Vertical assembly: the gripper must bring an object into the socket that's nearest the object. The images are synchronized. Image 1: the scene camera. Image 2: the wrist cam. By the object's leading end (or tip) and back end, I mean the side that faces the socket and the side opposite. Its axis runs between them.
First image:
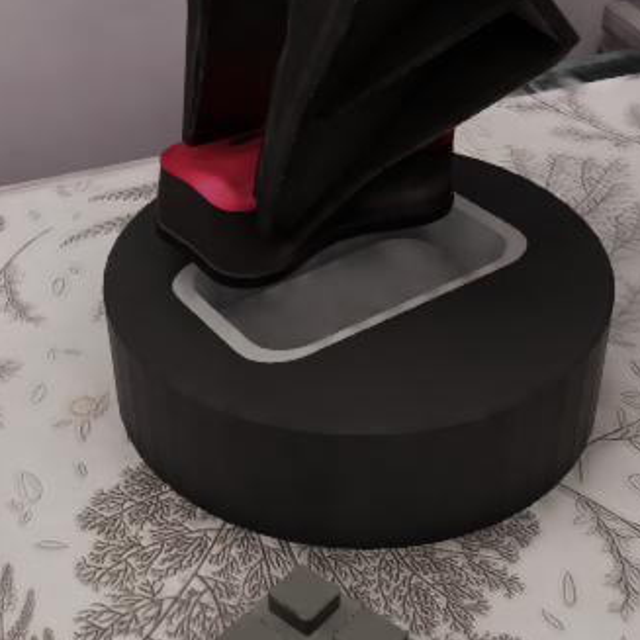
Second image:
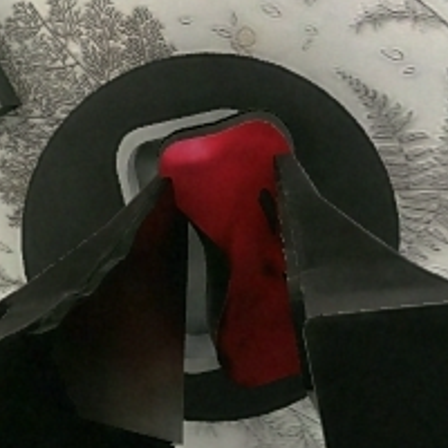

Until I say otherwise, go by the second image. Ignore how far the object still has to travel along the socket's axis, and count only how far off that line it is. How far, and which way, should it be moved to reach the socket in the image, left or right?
12.8 mm left
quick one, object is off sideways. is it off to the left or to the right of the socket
to the right
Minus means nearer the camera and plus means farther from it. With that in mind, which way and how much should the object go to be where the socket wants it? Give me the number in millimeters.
+5.7 mm
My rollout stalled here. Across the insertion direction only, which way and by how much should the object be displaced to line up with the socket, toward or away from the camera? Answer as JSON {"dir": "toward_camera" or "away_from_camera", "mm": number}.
{"dir": "away_from_camera", "mm": 5.7}
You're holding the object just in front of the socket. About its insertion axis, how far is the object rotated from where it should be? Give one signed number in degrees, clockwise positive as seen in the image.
-3.4°
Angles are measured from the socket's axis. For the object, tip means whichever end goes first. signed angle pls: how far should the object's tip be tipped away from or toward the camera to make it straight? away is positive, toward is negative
+5.2°
